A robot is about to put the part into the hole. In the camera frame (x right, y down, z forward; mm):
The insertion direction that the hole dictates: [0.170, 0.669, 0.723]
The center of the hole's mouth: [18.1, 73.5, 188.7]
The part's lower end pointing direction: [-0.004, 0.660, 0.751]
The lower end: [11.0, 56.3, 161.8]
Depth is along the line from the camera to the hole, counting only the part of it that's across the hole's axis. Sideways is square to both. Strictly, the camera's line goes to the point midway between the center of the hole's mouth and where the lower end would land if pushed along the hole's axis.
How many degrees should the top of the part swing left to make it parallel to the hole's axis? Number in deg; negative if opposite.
+10
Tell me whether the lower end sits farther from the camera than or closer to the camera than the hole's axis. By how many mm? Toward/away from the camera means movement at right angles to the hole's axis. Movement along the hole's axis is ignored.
closer, 5 mm
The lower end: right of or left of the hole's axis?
left
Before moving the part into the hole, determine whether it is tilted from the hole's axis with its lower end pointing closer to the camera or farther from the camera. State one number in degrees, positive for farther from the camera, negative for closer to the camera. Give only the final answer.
+4
